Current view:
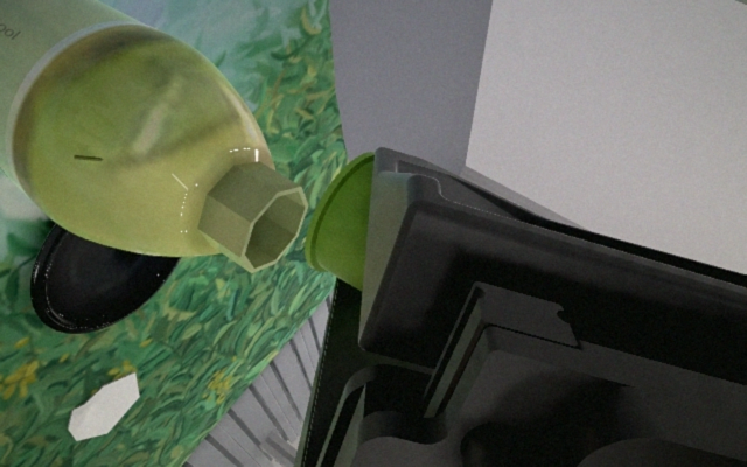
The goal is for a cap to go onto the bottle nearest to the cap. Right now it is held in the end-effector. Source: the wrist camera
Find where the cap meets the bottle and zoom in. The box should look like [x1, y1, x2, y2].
[100, 10, 430, 340]
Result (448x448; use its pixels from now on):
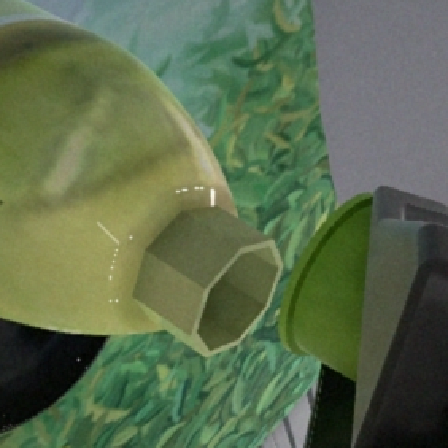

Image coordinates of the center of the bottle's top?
(239, 299)

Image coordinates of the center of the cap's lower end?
(335, 274)

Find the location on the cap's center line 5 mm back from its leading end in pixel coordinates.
(358, 286)

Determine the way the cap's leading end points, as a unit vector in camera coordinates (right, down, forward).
[-0.81, -0.47, 0.34]

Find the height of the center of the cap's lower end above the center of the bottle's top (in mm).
17 mm

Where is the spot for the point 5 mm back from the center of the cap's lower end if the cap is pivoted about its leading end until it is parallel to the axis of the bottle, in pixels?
(357, 287)

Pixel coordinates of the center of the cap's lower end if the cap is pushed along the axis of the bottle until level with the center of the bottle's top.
(263, 230)

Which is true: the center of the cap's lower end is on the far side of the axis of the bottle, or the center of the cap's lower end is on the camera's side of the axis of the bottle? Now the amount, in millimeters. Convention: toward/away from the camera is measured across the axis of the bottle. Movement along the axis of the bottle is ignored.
Camera's side, 7 mm

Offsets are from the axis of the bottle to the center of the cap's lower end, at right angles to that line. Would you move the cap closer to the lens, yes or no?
No

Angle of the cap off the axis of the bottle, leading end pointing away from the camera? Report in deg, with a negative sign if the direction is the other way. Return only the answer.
1

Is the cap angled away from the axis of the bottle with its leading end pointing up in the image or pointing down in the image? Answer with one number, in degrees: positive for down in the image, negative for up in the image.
1
